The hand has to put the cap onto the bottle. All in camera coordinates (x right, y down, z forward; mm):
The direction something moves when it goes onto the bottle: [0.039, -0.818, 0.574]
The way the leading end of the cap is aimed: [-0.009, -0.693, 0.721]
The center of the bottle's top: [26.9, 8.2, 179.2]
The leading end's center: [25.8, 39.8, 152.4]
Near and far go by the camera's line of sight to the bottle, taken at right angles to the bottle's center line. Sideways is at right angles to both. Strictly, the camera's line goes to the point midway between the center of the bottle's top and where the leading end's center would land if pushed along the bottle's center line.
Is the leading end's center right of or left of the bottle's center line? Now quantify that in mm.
1.1 mm right

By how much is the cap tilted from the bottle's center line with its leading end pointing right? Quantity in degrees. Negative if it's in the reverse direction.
-4.4

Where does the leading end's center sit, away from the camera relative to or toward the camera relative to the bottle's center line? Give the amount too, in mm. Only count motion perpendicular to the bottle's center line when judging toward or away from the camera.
3.7 mm toward

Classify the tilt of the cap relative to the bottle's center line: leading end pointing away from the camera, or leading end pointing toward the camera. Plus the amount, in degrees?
10.5° away
